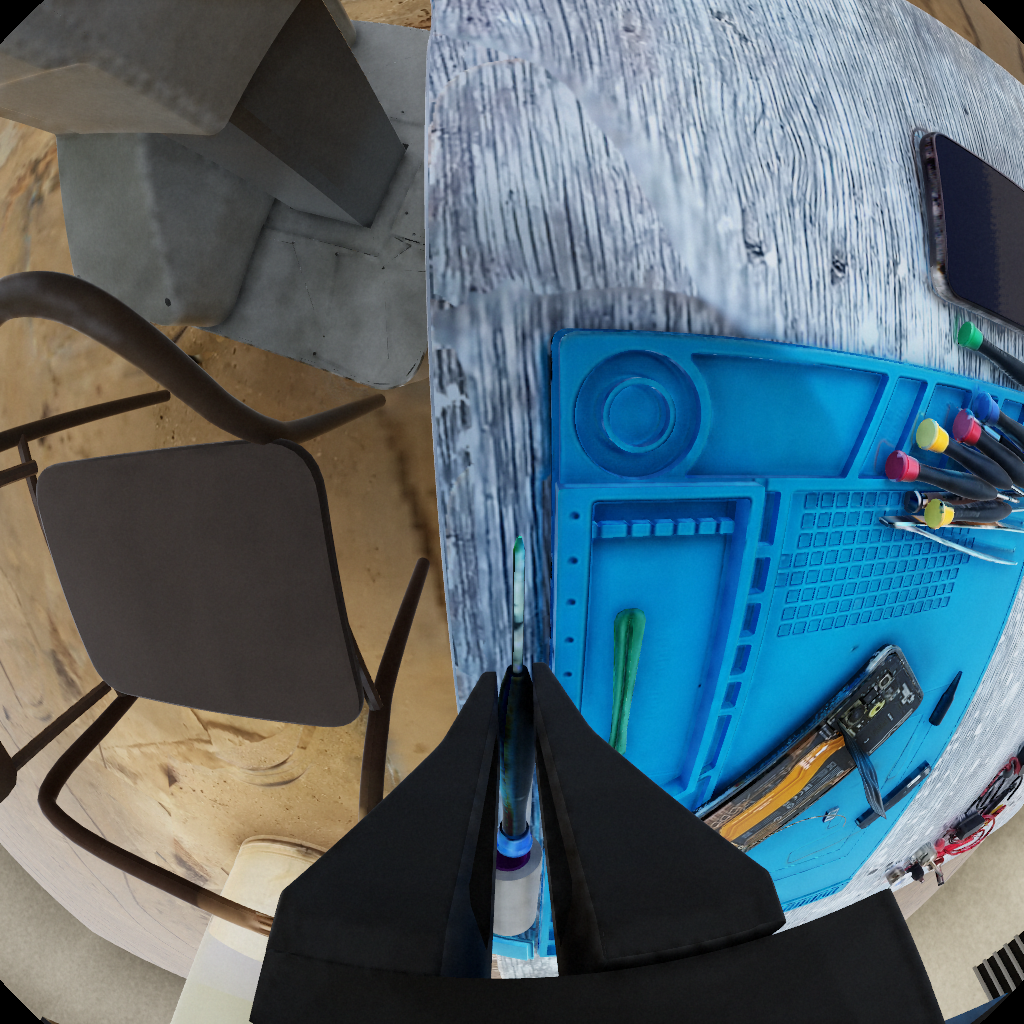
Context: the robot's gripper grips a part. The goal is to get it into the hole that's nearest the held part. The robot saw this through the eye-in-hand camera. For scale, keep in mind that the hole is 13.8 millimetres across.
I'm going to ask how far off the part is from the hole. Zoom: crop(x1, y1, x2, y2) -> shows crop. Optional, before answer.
crop(430, 750, 600, 920)
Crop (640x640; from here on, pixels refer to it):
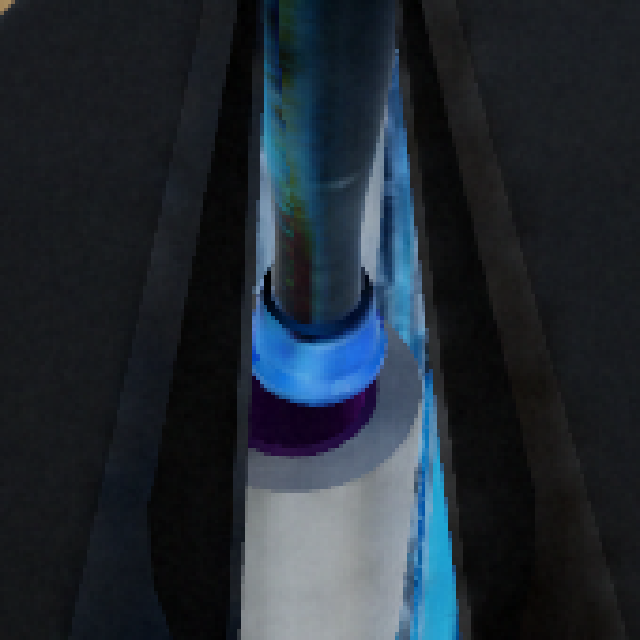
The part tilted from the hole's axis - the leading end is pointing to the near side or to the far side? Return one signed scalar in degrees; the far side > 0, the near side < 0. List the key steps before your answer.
Leading end at [315, 350]
50 mm back along its center line: [322, 45]
If it were straight, that would be at [319, 5]
The difference has a component of 38.8 px to the near side
At about 9.79 px/mm, that's 38.8 / 9.79 = 4.0 mm
Its rear end leans asin(4.0 / 50) = 5° that way, so its leading end points to the far side
Answer: 5
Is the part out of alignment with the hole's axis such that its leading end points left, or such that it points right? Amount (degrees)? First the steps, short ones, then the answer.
Leading end at [315, 350]
50 mm back along its center line: [322, 45]
If it were straight, that would be at [319, 5]
The difference has a component of 2.7 px right
At about 13.77 px/mm, that's 2.7 / 13.77 = 0.2 mm
Its rear end leans asin(0.2 / 50) = 0° that way
Answer: 0°
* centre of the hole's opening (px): [292, 387]
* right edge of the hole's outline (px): [366, 387]
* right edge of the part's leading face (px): [385, 350]
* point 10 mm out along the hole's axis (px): [292, 335]
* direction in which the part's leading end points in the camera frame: [-0.01, 0.92, 0.39]
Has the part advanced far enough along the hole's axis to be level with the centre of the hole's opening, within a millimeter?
no
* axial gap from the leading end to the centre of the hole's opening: 7.6 mm
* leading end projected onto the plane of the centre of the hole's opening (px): [314, 389]
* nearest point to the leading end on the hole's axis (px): [292, 348]
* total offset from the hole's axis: 2.1 mm
